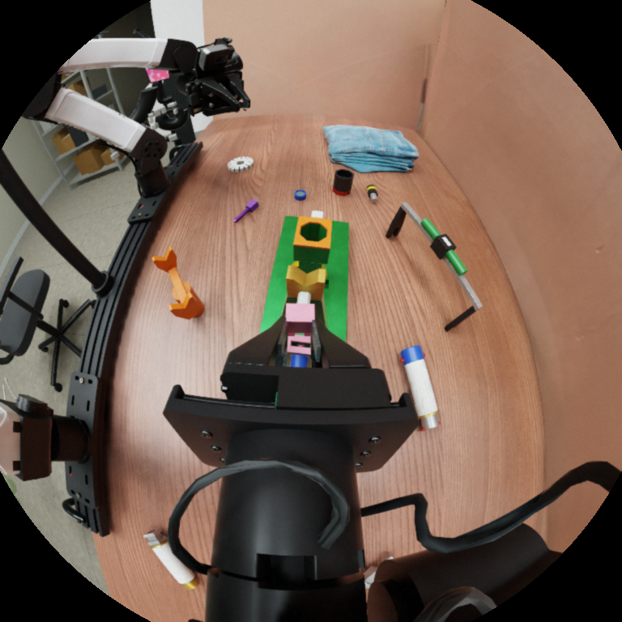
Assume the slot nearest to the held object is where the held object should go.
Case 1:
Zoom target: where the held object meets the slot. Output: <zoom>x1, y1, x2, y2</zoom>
<zoom>240, 280, 340, 380</zoom>
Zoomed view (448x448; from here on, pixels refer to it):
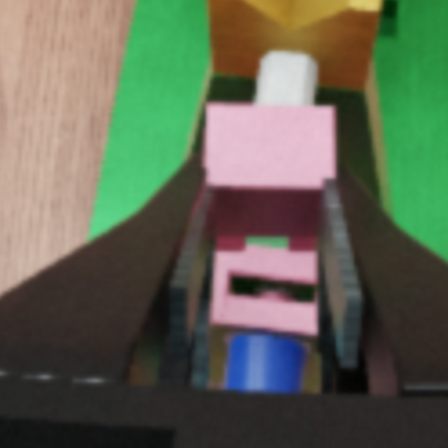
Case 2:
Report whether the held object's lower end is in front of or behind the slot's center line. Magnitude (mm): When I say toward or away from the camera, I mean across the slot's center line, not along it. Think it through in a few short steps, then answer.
Bottom at (266, 245), slot at (272, 287)
Gap along the axis ≈ 48.3 mm
Pushed straight in, it lands at (264, 315)
Its miss has a component of 27.9 px toward the viewer
Scale that way ≈ 4.09 px/mm
Offset = 27.9 / 4.09 = 6.8 mm
Answer: In front, 6.8 mm
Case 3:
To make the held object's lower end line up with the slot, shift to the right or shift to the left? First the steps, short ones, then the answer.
Bottom at (266, 245), slot at (272, 287)
Gap along the axis ≈ 48.3 mm
Pushed straight in, it lands at (264, 315)
Its miss has a component of 7.0 px to the left
Scale that way ≈ 4.26 px/mm
Offset = 7.0 / 4.26 = 1.6 mm
Answer: Right
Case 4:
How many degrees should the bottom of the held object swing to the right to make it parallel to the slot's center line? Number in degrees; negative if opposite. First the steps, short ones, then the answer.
Bottom at (266, 245)
30 mm back along its center line: (268, 183)
If it were straight, that would be at (267, 183)
The difference has a component of 0.7 px to the right
At about 6.02 px/mm, that's 0.7 / 6.02 = 0.1 mm
Its tail end leans asin(0.1 / 30) = 0° that way
Answer: 0
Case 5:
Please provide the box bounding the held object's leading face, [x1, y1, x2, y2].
[215, 235, 316, 255]
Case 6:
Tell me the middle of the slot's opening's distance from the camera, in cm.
25.5 cm
